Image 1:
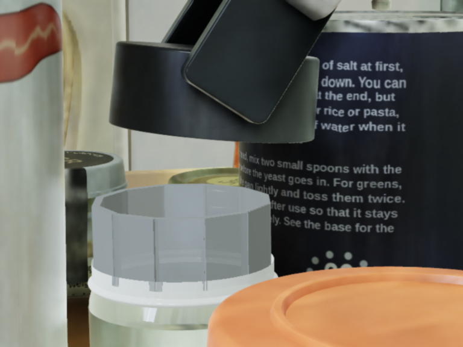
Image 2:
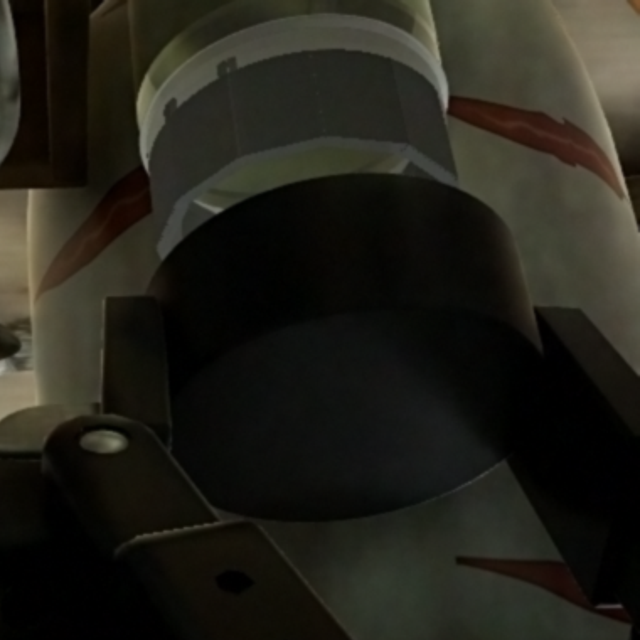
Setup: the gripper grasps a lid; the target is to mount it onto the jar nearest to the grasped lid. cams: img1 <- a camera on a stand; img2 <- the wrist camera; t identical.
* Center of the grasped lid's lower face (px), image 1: x=211, y=130
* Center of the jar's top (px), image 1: x=181, y=199
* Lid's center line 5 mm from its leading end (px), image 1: x=213, y=110
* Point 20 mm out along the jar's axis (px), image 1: x=180, y=117
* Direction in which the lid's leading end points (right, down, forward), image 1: [-0.09, 0.99, 0.13]
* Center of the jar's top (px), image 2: x=310, y=238
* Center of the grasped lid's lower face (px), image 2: x=326, y=304
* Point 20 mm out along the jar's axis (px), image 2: x=329, y=357
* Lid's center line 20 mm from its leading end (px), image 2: x=348, y=430
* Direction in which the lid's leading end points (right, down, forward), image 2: [-0.03, -0.82, 0.57]
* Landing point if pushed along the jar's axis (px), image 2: x=311, y=205
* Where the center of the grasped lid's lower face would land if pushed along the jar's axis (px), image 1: x=211, y=196

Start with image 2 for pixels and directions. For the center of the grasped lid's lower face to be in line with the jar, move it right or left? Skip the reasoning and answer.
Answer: Left

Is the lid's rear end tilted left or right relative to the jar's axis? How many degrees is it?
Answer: Right, 1°

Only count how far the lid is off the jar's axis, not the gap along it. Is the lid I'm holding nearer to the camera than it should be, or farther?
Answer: It's nearer than it should be.

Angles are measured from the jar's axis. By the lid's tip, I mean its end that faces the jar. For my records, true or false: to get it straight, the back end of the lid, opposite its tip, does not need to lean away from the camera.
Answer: False

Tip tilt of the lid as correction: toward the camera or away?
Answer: As correction, the tip should be tilted 6° toward the camera.
